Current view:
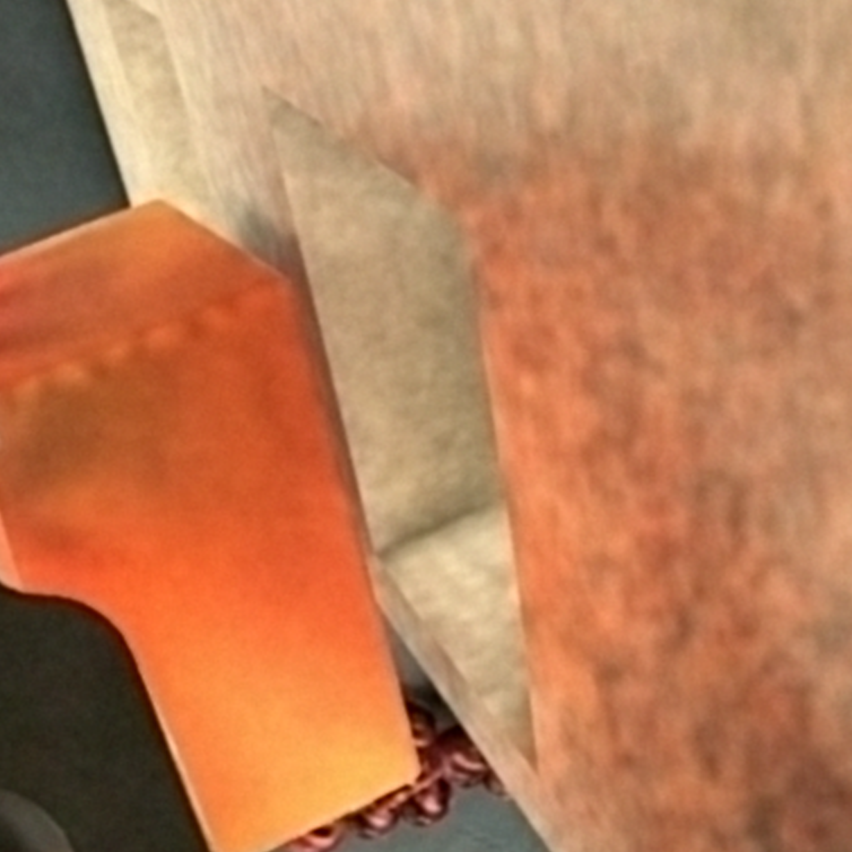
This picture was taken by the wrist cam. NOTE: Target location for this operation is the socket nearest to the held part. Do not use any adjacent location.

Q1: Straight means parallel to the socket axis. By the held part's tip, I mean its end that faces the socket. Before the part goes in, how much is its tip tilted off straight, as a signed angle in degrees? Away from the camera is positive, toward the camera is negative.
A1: +5°
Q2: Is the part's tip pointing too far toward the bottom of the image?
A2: No
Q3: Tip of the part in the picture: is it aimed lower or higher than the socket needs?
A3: higher
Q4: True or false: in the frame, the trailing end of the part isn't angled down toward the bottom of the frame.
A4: False
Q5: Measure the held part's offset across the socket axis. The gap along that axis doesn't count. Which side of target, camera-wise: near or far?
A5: Far.
